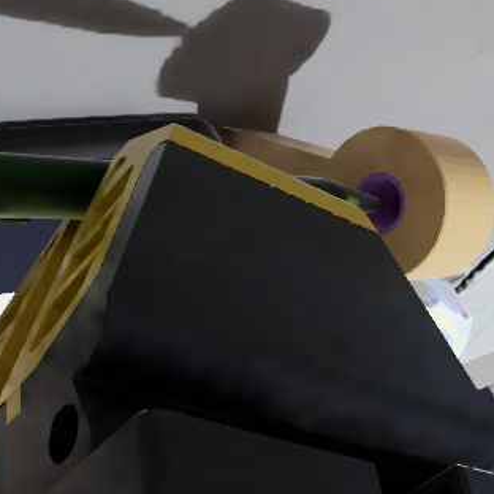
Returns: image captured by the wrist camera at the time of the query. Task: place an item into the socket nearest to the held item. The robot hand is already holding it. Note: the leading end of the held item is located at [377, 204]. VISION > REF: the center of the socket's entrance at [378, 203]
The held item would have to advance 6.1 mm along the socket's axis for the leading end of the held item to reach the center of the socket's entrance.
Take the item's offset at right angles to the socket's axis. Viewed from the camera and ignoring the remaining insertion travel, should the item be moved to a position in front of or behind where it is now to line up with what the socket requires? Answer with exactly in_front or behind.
behind
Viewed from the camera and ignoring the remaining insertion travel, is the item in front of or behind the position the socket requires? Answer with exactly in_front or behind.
in_front
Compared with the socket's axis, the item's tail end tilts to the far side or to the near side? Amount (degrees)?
Far side, 1°
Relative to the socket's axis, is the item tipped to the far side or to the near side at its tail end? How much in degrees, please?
Far side, 1°
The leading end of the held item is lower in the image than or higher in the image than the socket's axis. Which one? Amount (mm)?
Lower, 0.2 mm
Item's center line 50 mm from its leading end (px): [219, 196]
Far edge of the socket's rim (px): [357, 202]
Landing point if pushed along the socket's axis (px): [392, 205]
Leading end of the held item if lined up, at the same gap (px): [363, 202]
